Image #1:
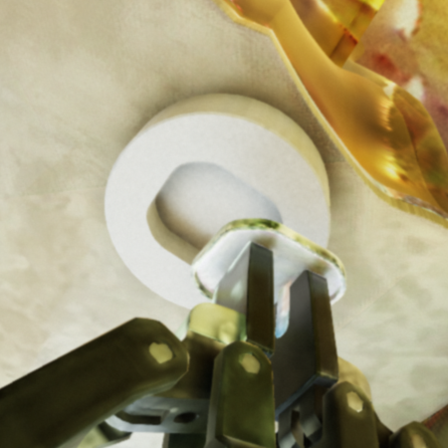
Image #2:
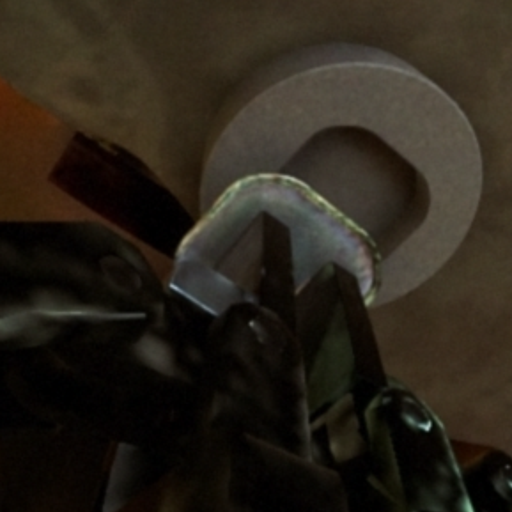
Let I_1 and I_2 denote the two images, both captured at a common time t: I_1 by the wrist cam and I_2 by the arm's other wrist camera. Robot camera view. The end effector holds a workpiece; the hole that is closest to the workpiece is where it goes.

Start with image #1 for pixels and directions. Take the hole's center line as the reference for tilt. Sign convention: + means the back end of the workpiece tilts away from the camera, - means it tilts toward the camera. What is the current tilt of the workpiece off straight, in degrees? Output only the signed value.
+13

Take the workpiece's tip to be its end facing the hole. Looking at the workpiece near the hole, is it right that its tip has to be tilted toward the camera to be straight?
No

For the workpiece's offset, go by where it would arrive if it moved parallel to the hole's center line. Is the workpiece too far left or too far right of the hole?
right

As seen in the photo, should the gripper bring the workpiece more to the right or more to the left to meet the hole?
It should bring it more to the left.

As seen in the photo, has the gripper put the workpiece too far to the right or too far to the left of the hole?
It has put it too far to the right.

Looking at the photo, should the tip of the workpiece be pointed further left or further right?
It should be pointed further right.

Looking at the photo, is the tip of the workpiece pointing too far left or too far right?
It's pointing too far left.

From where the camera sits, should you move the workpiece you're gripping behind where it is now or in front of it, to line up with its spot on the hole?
Behind

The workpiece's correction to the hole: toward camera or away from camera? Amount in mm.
Away from camera, 5.5 mm.

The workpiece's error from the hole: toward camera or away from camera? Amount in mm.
Toward camera, 5.5 mm.
